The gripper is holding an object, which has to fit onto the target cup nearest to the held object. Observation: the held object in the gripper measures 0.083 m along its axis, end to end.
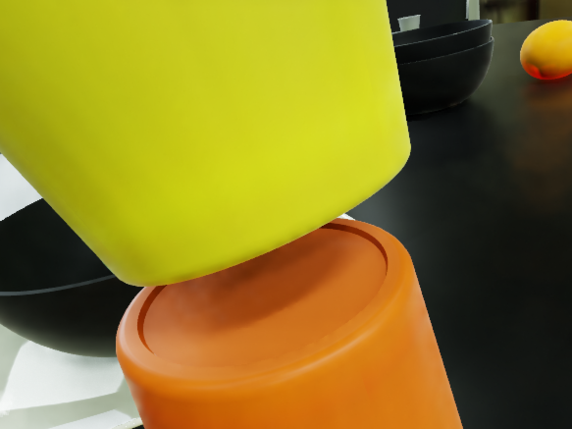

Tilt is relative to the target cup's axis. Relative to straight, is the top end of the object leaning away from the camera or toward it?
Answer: It leans 9 degrees away from the camera.
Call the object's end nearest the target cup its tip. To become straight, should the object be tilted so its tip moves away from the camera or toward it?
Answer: It should be tilted so its tip moves away from the camera.
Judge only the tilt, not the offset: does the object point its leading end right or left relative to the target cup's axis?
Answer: Right
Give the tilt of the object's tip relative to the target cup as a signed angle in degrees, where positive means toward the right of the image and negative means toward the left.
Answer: +9°
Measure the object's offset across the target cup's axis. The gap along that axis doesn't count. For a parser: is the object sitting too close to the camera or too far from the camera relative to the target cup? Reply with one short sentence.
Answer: It is too far from the camera.
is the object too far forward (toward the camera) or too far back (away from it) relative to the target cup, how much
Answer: too far back, 4.4 mm
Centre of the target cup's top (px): [264, 278]
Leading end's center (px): [269, 209]
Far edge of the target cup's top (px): [250, 225]
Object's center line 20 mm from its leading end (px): [216, 98]
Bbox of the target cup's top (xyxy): [112, 214, 410, 385]
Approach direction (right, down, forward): [0.17, 0.83, 0.53]
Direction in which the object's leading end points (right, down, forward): [0.36, 0.84, 0.41]
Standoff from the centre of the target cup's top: 0.0111 m
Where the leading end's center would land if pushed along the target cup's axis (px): [285, 260]
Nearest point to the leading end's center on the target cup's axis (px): [246, 224]
